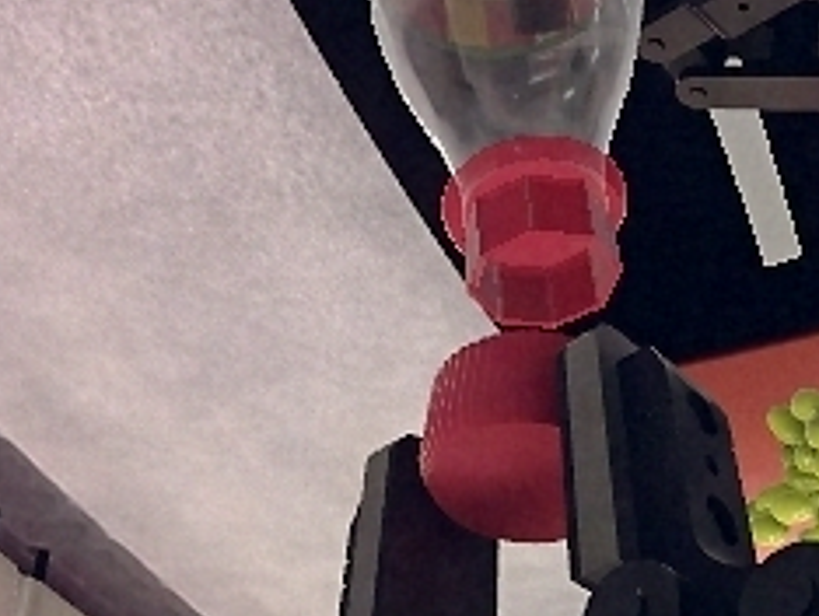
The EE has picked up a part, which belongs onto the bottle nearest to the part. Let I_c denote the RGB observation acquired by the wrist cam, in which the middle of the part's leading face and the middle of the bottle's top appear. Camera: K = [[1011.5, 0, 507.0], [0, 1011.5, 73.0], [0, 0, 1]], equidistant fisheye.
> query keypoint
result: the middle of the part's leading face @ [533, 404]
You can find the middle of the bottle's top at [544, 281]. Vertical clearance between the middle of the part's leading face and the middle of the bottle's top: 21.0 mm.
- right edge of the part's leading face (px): [636, 400]
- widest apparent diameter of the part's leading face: 205 px
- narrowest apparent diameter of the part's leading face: 138 px
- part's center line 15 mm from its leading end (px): [527, 482]
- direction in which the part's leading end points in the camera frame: [0.07, -0.47, 0.88]
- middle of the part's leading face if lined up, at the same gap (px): [559, 389]
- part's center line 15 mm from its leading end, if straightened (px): [542, 491]
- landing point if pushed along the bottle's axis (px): [521, 297]
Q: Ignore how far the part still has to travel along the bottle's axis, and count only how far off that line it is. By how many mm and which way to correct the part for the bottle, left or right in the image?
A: 4 mm right
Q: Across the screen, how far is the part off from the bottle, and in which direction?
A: 4 mm to the left
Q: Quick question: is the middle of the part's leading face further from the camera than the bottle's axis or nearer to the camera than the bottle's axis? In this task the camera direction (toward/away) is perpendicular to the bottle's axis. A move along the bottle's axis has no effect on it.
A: further
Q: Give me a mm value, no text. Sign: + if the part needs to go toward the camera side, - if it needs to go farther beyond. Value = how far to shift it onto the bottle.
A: 3
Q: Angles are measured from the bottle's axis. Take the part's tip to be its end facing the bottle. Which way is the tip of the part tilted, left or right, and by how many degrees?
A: Right, 7 degrees
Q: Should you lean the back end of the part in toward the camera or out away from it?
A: away
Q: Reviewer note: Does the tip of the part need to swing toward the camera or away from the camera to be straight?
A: The tip needs to swing 11° toward the camera.
